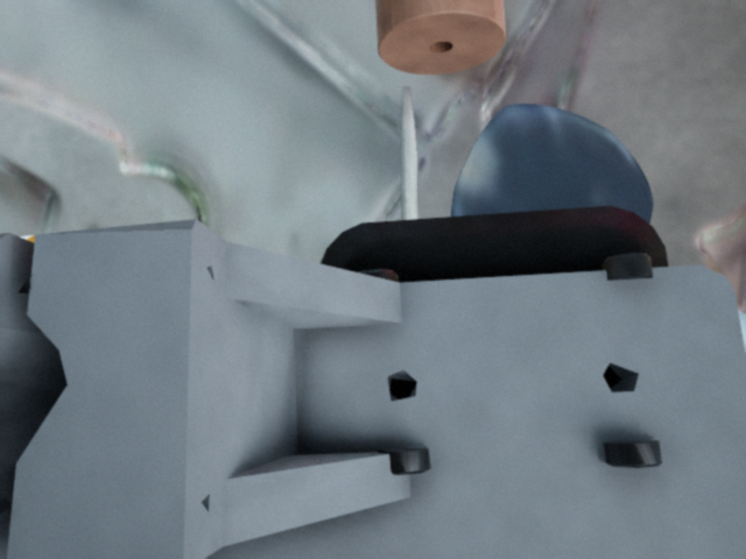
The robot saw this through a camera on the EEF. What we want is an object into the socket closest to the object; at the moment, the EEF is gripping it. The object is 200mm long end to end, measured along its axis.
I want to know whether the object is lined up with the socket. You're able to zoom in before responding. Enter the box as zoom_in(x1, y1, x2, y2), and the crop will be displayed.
zoom_in(310, 10, 480, 180)
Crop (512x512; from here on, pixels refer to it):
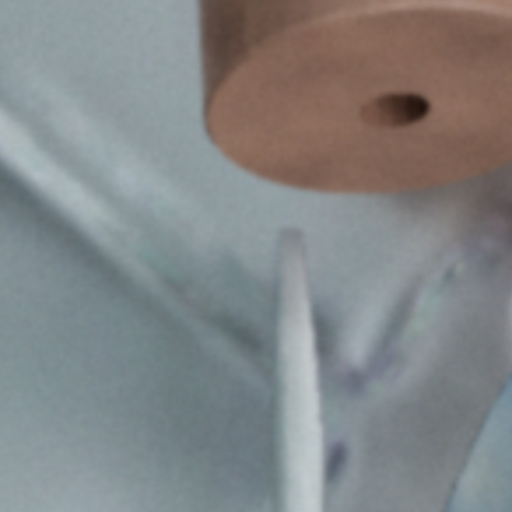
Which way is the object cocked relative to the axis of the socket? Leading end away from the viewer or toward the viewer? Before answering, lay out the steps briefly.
If it were straight, the object would be seen about 67° from end-on
It's seen about 63° from end-on
Its rear end leans 67 - 63 = 4° toward the viewer, so its leading end points away from the viewer
Answer: away
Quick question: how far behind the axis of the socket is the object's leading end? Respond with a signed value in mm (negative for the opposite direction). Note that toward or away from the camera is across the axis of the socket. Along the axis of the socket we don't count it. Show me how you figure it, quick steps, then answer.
Leading end at [289, 233], socket at [394, 110]
Gap along the axis ≈ 9.1 mm
Pushed straight in, it lands at [285, 154]
Its miss has a component of 33.5 px away from the viewer
Scale that way ≈ 4.28 px/mm
Offset = 33.5 / 4.28 = 7.8 mm
Answer: +7.8
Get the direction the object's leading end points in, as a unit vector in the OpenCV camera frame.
[-0.02, -0.99, 0.16]
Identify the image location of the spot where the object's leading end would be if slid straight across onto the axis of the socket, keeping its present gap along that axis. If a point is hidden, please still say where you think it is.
[399, 192]
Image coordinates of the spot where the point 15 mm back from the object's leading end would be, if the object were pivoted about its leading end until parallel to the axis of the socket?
[296, 363]
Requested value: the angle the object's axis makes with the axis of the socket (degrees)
4
